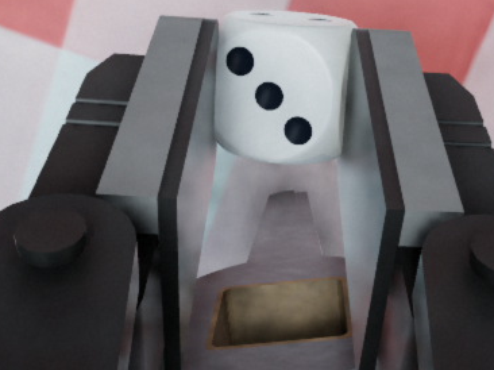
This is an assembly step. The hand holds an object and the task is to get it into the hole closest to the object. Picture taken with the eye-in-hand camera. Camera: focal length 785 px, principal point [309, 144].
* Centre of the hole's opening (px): [281, 310]
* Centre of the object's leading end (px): [282, 147]
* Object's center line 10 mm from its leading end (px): [286, 74]
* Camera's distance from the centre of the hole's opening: 11.5 cm
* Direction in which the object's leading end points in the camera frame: [-0.07, 0.96, 0.26]
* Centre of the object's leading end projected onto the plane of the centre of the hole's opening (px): [299, 307]
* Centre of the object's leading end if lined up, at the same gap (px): [262, 149]

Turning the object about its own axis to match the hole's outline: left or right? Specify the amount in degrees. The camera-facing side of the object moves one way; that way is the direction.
13 degrees right

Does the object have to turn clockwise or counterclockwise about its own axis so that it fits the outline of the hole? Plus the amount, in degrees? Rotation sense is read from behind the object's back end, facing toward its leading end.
13 degrees counterclockwise

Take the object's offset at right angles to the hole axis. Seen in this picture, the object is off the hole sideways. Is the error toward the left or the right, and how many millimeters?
Toward the right, 2.6 mm

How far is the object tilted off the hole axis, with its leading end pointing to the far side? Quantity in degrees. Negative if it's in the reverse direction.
2

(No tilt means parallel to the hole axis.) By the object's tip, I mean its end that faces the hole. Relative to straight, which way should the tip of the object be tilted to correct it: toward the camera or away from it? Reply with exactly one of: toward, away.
toward

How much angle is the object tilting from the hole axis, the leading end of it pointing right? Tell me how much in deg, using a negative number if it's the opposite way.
-9

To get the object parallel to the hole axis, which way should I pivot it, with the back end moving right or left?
Left

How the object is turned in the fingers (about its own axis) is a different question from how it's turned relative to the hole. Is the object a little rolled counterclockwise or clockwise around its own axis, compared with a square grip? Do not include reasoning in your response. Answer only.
Clockwise
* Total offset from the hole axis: 2.6 mm
